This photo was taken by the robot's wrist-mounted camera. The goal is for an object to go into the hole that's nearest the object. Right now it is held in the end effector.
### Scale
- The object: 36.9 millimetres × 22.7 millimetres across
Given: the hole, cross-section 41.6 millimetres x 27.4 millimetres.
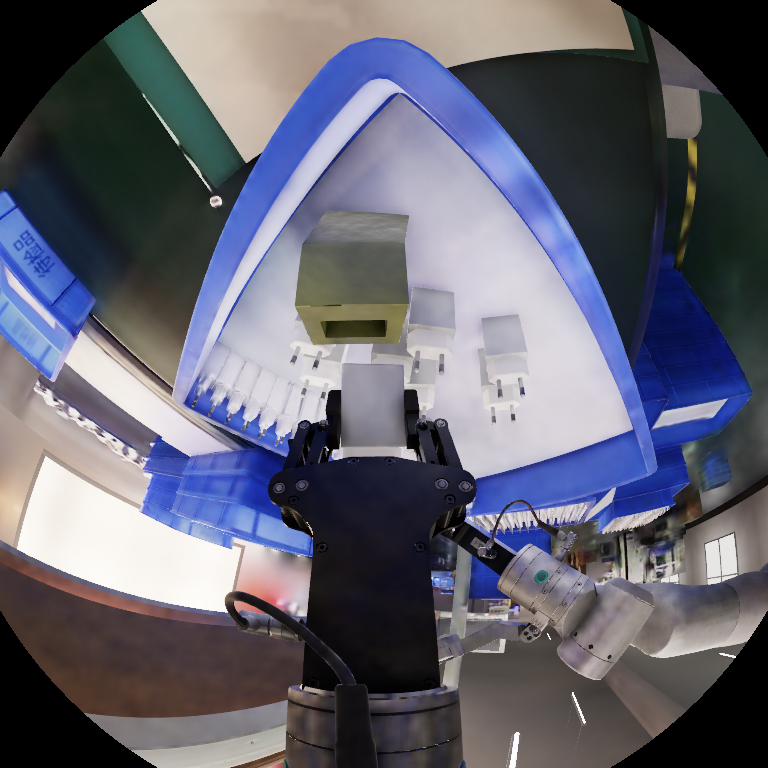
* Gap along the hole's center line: 26.9 mm
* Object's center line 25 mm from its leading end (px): (371, 408)
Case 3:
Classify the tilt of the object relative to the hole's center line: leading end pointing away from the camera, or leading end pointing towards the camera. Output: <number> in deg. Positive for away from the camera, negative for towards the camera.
0
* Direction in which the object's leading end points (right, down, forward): [-0.01, -0.97, 0.23]
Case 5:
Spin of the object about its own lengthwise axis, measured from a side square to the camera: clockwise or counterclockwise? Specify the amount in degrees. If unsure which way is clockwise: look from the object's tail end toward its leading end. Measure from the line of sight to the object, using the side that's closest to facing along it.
6° clockwise
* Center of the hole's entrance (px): (354, 329)
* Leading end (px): (371, 368)
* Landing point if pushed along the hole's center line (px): (370, 328)
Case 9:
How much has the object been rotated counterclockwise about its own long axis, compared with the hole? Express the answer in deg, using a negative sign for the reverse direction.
-5
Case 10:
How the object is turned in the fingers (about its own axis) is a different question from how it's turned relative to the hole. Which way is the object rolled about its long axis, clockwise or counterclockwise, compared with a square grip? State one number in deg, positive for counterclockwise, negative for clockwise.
-8
